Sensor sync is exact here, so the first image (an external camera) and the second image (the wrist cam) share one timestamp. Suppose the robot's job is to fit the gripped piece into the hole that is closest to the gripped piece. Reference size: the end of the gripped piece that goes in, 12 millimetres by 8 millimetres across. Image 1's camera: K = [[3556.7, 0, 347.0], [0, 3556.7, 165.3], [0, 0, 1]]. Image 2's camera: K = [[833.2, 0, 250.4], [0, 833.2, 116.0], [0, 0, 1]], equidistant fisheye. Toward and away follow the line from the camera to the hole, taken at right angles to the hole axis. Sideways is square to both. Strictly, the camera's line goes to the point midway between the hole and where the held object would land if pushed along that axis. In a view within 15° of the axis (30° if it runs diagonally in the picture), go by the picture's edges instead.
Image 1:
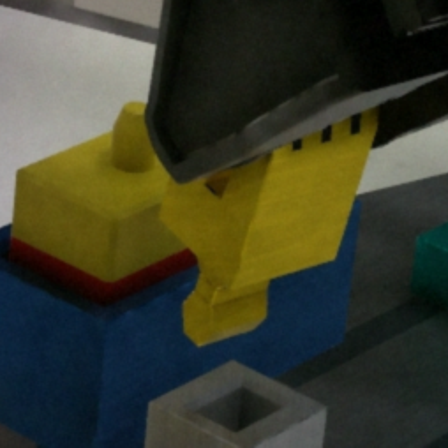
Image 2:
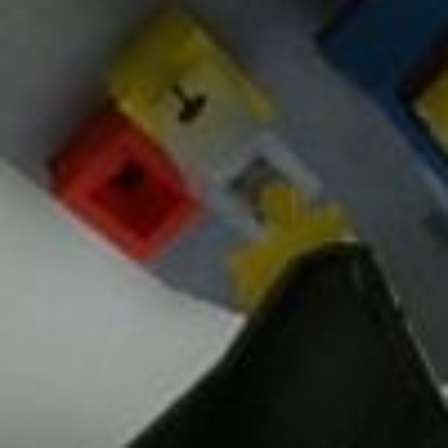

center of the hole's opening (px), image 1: (238, 403)
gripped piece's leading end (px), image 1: (218, 331)
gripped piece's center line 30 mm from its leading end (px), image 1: (262, 188)
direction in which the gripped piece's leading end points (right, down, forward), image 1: [-0.25, 0.79, 0.56]
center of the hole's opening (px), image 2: (262, 191)
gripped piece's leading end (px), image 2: (284, 203)
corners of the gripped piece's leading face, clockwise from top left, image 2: (259, 189), (284, 176), (309, 217), (285, 229)
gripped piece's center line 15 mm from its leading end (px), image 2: (301, 252)
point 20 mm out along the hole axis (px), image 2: (300, 238)
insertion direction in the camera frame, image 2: [-0.35, -0.39, 0.85]
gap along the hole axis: 14.4 mm
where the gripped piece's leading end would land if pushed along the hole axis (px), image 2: (258, 171)
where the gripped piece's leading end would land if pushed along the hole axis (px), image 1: (209, 407)

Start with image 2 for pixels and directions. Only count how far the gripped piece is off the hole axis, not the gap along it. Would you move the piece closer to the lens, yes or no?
No

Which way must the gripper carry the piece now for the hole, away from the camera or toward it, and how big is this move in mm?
Away from the camera, 4.8 mm.

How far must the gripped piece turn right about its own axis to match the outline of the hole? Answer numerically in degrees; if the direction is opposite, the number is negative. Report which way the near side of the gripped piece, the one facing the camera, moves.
-11

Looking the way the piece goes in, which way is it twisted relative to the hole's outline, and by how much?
Clockwise, 11°

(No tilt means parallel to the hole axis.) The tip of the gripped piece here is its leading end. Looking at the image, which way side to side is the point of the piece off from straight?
Right

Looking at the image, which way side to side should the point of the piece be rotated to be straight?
Left
